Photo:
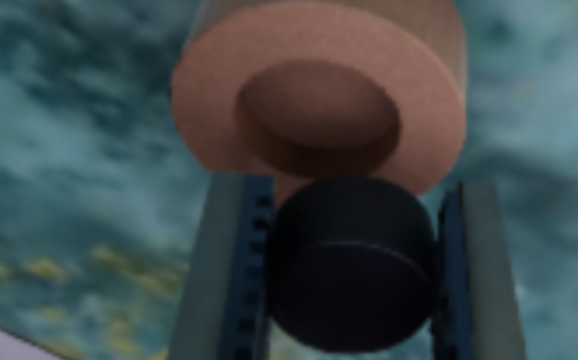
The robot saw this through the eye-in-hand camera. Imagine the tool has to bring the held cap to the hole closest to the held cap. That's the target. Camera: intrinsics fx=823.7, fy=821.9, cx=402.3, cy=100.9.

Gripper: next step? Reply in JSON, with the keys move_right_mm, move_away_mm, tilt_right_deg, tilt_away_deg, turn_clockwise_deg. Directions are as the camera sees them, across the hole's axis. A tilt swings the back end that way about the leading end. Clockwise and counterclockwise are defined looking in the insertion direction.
{"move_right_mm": -8.8, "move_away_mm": -4.5, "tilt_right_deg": -4, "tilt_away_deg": 8, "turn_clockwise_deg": 0}
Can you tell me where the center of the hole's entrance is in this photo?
(317, 124)
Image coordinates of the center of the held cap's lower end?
(352, 235)
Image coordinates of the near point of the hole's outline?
(326, 60)
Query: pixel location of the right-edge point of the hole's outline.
(400, 137)
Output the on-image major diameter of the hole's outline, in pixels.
169
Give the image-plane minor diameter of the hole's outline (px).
119
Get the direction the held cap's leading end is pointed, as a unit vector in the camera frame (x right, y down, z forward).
[-0.03, -0.57, 0.82]
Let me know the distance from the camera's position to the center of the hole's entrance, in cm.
14.2 cm
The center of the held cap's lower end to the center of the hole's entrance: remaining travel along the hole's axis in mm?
19 mm
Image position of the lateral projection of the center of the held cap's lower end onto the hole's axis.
(300, 209)
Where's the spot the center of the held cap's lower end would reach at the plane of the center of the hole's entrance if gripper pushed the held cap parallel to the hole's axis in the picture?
(364, 150)
